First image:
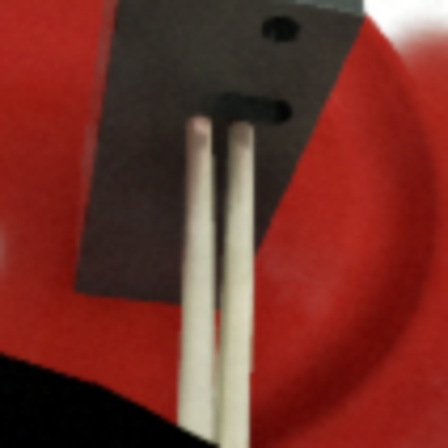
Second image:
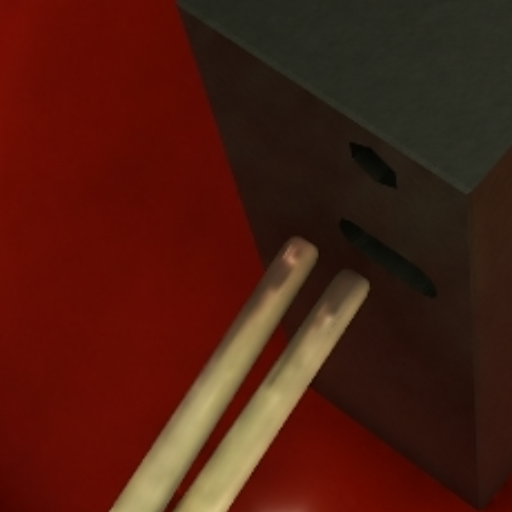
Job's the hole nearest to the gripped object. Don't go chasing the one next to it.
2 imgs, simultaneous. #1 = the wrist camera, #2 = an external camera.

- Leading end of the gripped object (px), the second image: (333, 257)
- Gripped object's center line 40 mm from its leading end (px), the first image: (215, 357)

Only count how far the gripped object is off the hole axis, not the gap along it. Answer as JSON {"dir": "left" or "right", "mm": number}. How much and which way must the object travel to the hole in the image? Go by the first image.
{"dir": "right", "mm": 5}

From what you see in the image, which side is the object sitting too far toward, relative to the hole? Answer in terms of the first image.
The left
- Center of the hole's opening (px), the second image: (387, 258)
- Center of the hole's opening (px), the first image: (252, 108)

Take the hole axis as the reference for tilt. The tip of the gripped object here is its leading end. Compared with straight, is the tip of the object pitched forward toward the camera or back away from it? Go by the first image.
The tip is pitched forward toward the camera.
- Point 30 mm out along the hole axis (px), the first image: (259, 257)
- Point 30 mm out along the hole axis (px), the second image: (198, 476)
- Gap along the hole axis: 3 mm
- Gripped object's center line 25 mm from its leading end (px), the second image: (204, 455)
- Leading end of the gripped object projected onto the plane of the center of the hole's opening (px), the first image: (219, 107)
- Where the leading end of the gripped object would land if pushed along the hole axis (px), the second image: (351, 237)
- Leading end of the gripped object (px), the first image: (220, 121)
